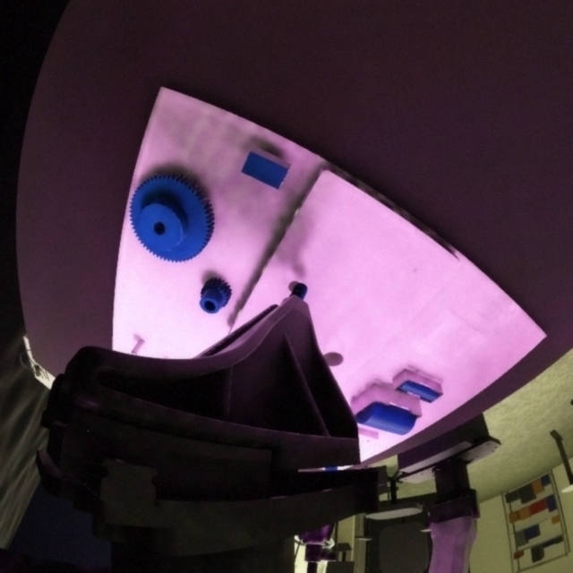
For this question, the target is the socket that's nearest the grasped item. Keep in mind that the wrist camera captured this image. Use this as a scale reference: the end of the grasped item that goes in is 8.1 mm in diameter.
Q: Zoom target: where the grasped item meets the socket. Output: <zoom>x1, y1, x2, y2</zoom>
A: <zoom>240, 220, 340, 320</zoom>
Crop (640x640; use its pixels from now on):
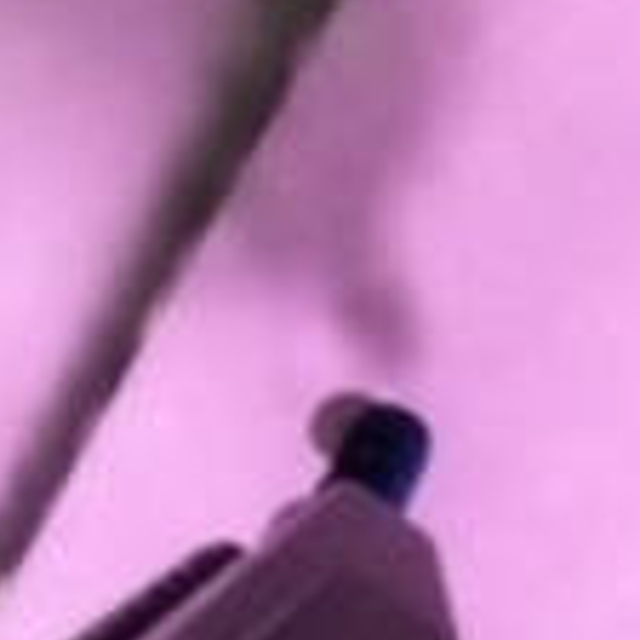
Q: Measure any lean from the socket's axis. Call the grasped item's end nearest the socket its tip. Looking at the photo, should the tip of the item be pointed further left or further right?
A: It should be pointed further left.
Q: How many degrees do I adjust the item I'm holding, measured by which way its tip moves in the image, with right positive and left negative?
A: -10°
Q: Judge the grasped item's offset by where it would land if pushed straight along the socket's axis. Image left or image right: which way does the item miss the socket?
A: Image right
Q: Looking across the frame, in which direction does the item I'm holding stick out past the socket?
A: To the right.
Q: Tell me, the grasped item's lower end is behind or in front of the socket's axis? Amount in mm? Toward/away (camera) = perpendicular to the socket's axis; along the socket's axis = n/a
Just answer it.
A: in front, 6.1 mm
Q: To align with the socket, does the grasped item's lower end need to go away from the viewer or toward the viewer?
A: away
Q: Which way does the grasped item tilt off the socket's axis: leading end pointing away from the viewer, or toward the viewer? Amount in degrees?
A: away, 3°
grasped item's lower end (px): [390, 439]
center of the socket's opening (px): [352, 430]
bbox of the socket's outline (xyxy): [308, 393, 395, 466]
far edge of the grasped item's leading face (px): [384, 474]
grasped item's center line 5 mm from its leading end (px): [377, 466]
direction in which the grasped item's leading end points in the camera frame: [0.29, -0.49, 0.83]
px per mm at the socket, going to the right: 9.8
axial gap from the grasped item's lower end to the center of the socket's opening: 9.2 mm
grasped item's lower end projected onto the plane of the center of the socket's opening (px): [398, 386]
